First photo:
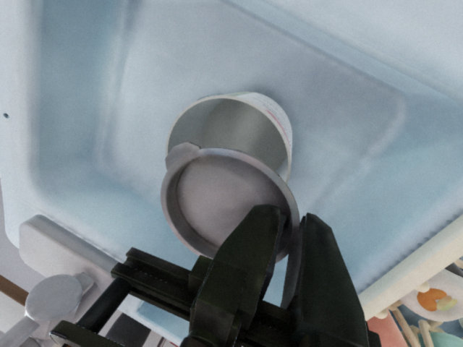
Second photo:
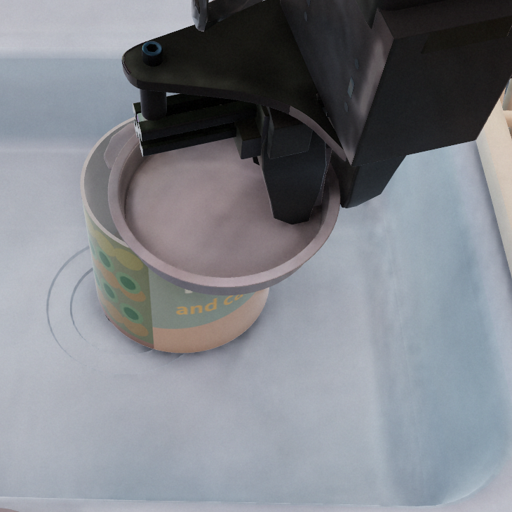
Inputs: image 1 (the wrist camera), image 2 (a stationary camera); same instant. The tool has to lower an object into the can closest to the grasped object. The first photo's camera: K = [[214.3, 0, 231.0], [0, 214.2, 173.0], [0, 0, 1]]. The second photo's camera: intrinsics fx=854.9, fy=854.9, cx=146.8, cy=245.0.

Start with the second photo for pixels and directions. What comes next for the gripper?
Swing the object's tail end 4 degrees away from the camera, pivoting on its leading end. Shift the object 12.7 mm left and 15.9 mm away from the camera. Then push it straight in.
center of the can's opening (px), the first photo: (223, 164)
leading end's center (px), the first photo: (231, 204)
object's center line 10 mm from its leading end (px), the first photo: (224, 216)
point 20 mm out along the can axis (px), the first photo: (209, 180)
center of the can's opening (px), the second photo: (180, 177)
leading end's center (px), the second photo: (222, 209)
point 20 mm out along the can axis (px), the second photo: (179, 131)
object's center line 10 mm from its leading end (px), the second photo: (223, 188)
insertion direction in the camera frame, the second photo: [0.04, 0.61, 0.79]
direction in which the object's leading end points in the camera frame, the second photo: [0.04, 0.55, 0.83]
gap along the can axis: 3.6 mm
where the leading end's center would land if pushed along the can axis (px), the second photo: (221, 217)
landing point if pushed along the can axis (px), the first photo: (233, 201)
